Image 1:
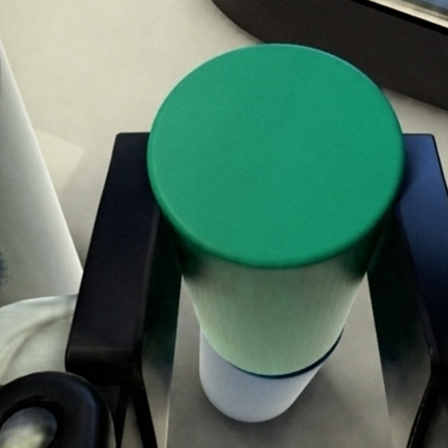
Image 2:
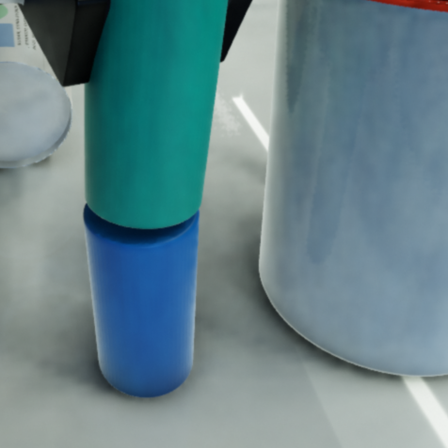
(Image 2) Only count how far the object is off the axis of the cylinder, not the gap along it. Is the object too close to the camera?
No.
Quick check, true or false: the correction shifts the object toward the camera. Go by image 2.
True
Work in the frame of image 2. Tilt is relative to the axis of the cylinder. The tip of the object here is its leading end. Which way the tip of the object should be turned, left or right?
It should be turned to the right.
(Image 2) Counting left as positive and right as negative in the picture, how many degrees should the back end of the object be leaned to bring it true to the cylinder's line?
4°
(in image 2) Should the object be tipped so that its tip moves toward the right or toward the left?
Its tip should move toward the right.
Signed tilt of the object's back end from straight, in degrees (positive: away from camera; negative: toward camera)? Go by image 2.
+3°
